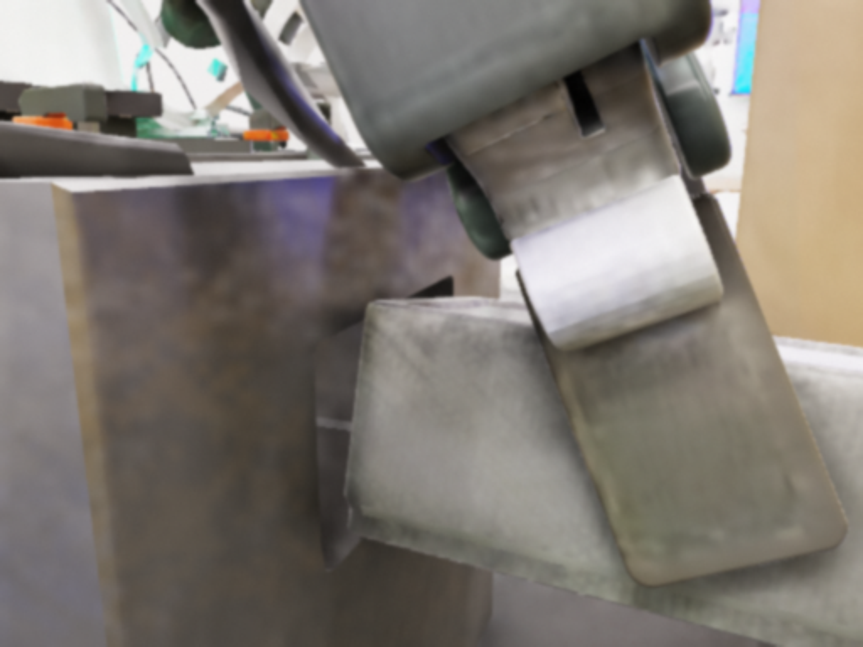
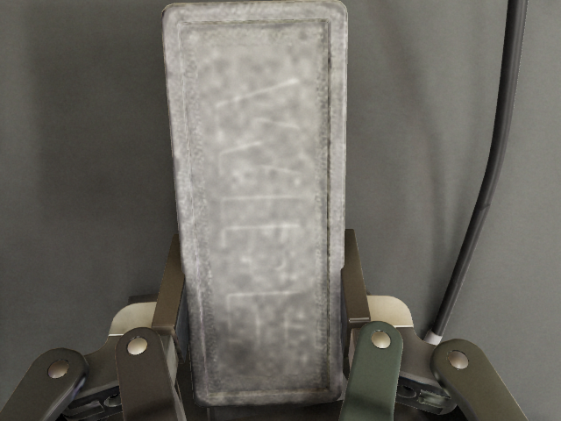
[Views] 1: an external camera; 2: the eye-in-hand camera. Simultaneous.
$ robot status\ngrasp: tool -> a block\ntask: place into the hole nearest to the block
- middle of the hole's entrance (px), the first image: (399, 401)
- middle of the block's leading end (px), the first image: (413, 390)
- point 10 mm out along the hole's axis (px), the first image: (458, 409)
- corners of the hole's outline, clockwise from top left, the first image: (313, 340), (453, 274), (451, 440), (322, 582)
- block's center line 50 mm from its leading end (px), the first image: (747, 453)
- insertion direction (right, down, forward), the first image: [-0.93, -0.09, 0.35]
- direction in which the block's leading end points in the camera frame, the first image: [-0.93, -0.14, 0.33]
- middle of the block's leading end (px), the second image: (268, 378)
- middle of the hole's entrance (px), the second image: (275, 378)
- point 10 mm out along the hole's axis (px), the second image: (274, 356)
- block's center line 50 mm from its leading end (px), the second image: (263, 251)
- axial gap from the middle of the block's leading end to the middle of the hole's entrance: 1.4 mm
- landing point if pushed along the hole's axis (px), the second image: (268, 382)
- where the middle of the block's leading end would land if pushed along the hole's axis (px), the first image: (405, 389)
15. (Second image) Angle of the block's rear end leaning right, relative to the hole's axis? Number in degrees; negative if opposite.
-1
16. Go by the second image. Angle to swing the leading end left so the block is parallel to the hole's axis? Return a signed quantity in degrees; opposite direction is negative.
1
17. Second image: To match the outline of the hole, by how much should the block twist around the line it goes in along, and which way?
Anticlockwise, 11°.
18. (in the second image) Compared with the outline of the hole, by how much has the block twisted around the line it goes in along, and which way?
Clockwise, 11°.
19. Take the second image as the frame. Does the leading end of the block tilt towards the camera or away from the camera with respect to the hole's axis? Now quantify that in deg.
towards, 3°
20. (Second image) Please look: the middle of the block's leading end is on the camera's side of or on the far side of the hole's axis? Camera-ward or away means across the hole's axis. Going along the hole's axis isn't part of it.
camera's side
